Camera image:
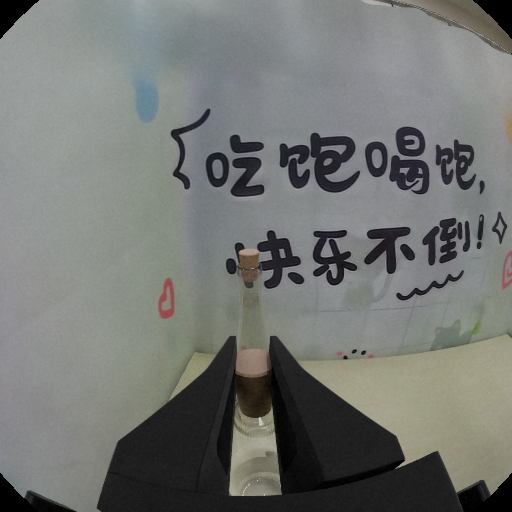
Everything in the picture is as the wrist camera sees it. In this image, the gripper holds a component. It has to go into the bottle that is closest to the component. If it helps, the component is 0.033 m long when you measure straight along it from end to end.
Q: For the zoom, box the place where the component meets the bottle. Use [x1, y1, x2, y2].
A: [160, 350, 300, 490]
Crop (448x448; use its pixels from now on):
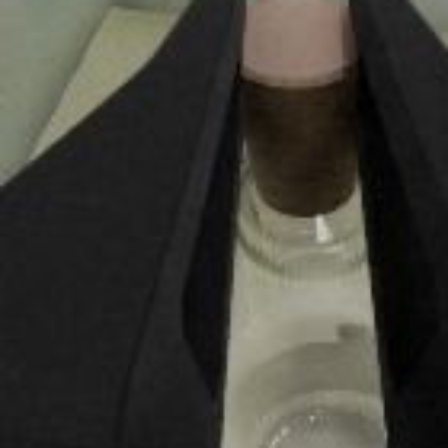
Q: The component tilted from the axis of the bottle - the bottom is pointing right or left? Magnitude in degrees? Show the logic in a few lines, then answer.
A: Bottom at (306, 185)
30 mm back along its center line: (299, 52)
If it were straight, that would be at (297, 74)
The difference has a component of 3.2 px right
At about 6.92 px/mm, that's 3.2 / 6.92 = 0.5 mm
Its top leans asin(0.5 / 30) = 1° that way, so its bottom points left
=> left, 1°
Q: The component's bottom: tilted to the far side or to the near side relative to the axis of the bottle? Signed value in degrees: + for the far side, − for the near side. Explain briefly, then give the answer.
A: Bottom at (306, 185)
30 mm back along its center line: (299, 52)
If it were straight, that would be at (297, 74)
The difference has a component of 23.6 px to the far side
At about 4.9 px/mm, that's 23.6 / 4.9 = 4.8 mm
Its top leans asin(4.8 / 30) = 9° that way, so its bottom points to the near side
=> -9
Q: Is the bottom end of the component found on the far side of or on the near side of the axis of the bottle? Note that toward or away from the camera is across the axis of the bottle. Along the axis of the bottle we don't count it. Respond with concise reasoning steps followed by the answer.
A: Bottom at (306, 185), bottle at (309, 179)
Gap along the axis ≈ 5.9 mm
Pushed straight in, it lands at (307, 202)
Its miss has a component of 22.1 px to the near side
Scale that way ≈ 4.46 px/mm
Offset = 22.1 / 4.46 = 5.0 mm
=> near side
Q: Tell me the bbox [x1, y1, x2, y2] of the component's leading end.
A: [256, 152, 356, 221]
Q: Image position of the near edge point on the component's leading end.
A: (309, 221)
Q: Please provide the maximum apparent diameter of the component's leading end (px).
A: 100 px
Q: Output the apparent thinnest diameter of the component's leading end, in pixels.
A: 69 px
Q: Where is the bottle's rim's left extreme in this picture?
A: (247, 183)
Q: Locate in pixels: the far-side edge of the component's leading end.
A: (303, 152)
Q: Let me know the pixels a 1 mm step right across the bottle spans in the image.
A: 5.6
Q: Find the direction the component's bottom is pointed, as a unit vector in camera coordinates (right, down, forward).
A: [0.03, 0.98, 0.18]
